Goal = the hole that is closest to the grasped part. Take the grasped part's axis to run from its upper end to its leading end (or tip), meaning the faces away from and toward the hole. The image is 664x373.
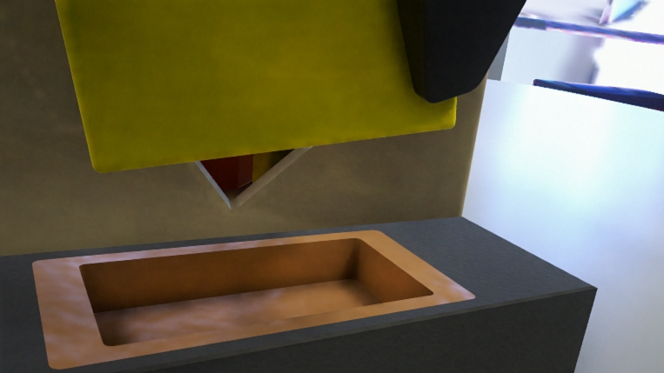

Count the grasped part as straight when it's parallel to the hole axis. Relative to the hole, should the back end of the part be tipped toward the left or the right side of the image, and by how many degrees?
Toward the right side, 7 degrees
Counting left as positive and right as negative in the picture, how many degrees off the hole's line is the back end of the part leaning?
7°
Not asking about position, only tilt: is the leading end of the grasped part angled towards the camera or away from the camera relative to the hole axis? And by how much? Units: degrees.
Away, 6°
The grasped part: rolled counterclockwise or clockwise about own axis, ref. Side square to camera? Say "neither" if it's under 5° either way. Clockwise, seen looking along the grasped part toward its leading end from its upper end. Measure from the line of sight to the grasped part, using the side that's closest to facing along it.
Counterclockwise
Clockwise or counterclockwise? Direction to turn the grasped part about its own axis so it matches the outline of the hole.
Counterclockwise
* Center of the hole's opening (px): [261, 279]
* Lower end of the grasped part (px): [270, 125]
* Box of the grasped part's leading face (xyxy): [88, 91, 457, 176]
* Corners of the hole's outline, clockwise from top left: [78, 264], [358, 237], [436, 294], [104, 348]
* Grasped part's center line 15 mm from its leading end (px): [264, 38]
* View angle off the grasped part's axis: 73°
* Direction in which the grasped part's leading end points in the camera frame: [0.00, 0.88, 0.48]
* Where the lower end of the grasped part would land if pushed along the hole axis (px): [261, 280]
